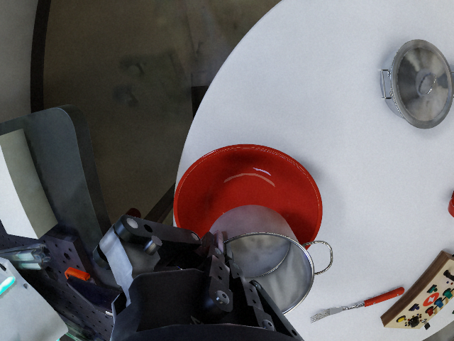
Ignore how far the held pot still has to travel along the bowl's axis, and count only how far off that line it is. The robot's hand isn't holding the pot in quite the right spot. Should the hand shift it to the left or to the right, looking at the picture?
It should shift it to the left.
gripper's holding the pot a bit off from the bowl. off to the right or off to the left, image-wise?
to the right
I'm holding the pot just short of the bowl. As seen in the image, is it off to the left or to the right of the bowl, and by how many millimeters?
To the right, 6.1 mm
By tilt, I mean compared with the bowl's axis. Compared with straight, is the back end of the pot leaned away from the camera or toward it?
Toward the camera
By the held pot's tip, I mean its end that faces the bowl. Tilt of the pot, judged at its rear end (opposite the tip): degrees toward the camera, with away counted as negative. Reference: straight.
10°
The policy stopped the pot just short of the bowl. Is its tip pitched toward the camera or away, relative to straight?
Its tip is pitched away from the camera.
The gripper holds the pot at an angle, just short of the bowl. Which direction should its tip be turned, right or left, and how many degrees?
Right, 7 degrees
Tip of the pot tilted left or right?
Left
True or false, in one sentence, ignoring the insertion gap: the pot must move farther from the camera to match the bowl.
False, it must not move farther from the camera.
